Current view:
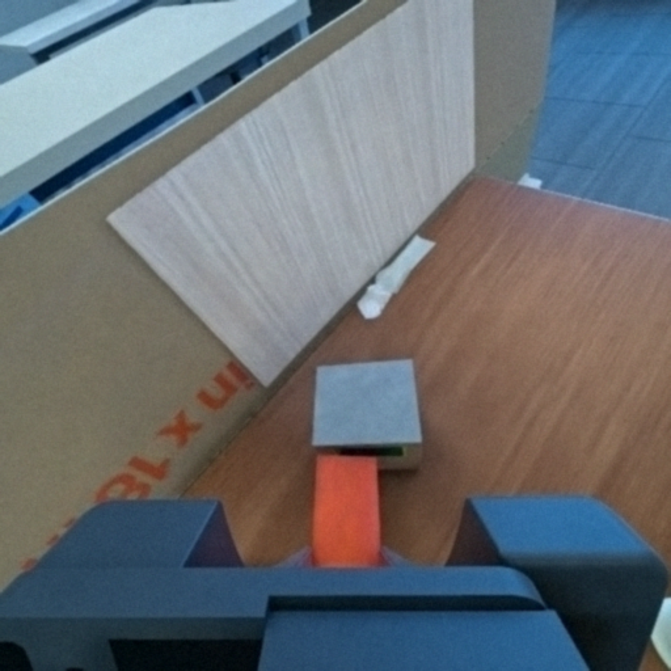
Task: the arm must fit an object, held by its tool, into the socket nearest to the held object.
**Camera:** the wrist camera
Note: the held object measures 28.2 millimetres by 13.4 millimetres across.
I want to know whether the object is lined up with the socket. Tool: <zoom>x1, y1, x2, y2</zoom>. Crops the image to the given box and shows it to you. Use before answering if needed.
<zoom>220, 330, 460, 570</zoom>
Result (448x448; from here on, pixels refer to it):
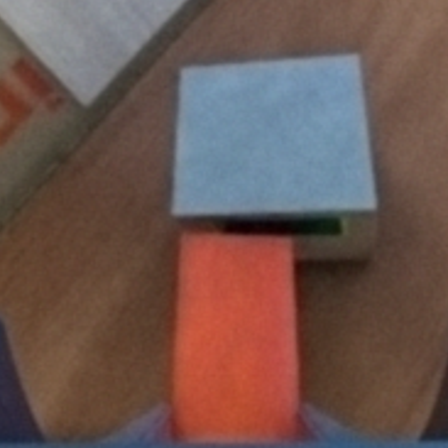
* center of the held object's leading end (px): (235, 240)
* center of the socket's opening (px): (278, 228)
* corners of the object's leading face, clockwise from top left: (181, 232), (292, 235), (286, 247), (182, 244)
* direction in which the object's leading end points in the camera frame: [0.02, -0.83, 0.55]
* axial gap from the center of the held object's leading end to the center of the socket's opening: 3.8 mm
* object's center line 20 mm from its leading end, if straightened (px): (235, 326)
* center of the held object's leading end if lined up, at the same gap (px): (279, 242)
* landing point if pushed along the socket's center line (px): (235, 225)
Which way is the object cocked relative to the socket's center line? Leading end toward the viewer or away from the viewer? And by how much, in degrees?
1° away
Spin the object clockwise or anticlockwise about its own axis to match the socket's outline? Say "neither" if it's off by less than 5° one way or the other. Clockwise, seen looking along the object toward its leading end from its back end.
anticlockwise
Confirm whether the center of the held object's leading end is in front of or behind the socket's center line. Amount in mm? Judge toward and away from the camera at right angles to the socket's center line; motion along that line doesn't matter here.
Can't tell exactly from this view: somewhere between 7.0 mm in front and 4.0 mm behind. I'd look again from closer, or from another side.
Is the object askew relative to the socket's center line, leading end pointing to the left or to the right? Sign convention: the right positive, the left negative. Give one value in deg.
0
